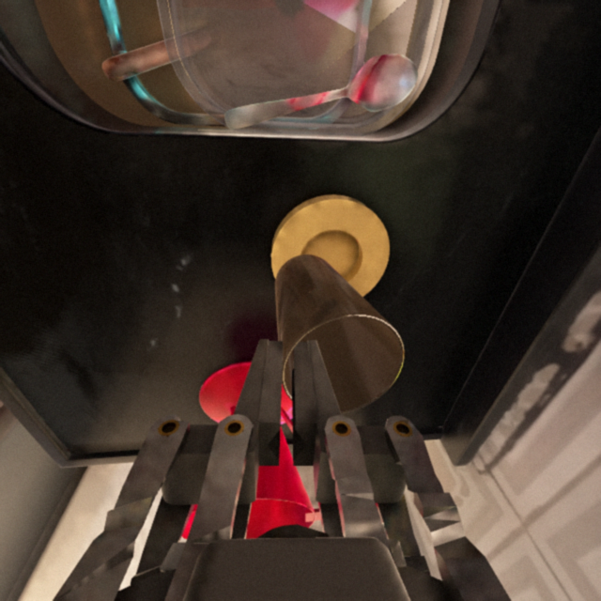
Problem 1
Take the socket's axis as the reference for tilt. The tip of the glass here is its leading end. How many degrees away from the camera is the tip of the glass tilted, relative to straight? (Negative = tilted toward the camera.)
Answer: 5°
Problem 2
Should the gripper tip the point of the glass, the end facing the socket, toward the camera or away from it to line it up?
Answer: Toward the camera
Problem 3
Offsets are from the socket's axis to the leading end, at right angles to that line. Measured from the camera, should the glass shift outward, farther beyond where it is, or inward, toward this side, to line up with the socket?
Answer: Inward
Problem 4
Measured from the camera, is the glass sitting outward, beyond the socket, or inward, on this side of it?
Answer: Outward
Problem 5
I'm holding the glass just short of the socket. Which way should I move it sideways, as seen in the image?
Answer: Right.
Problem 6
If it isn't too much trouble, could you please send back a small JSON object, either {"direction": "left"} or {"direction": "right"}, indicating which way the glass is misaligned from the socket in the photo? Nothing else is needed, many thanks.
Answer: {"direction": "left"}
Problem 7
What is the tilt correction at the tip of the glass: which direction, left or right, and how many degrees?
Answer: Right, 6°
